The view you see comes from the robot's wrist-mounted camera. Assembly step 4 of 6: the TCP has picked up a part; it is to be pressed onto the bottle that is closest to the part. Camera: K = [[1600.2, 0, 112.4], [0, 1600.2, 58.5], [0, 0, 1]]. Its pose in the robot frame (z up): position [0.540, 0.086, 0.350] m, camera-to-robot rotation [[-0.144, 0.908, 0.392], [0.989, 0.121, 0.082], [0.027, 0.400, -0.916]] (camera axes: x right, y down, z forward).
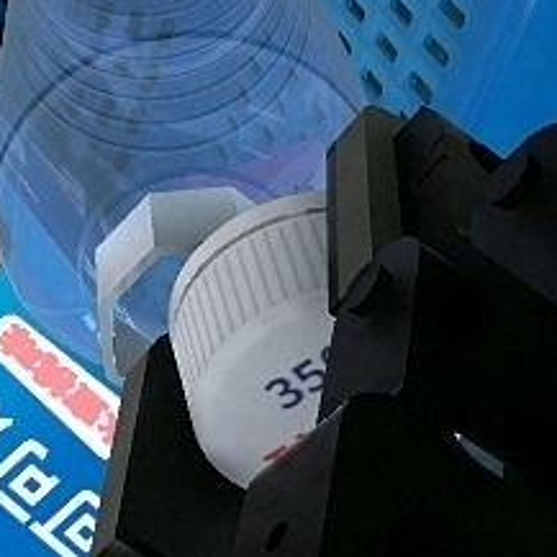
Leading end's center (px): (307, 300)
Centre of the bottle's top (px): (205, 332)
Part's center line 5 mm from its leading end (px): (317, 330)
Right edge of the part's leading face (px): (445, 267)
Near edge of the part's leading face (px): (291, 192)
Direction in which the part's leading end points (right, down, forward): [-0.13, -0.55, 0.82]
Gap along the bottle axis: 8.3 mm
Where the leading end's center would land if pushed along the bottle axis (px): (297, 263)

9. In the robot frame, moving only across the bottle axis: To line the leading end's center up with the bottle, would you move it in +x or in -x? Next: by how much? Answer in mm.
11.1 mm +x

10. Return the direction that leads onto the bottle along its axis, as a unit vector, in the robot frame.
[0.00, 0.00, -1.00]

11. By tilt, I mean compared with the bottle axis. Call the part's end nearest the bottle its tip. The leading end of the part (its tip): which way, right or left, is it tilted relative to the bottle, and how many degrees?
Left, 4°

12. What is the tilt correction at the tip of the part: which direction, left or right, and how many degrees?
Right, 4°

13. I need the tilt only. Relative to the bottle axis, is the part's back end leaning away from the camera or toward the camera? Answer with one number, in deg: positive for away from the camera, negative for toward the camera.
11

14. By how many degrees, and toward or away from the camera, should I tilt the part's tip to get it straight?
11 degrees, away from the camera.

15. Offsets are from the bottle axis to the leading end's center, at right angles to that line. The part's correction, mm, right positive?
-12.7 mm

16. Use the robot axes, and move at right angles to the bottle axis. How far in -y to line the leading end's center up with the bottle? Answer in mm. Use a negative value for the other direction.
9.5

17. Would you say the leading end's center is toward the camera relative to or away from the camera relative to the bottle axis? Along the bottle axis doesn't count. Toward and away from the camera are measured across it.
Toward

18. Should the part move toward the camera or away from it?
away

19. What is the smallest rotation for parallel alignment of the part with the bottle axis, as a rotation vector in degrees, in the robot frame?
[7, -9, 0]
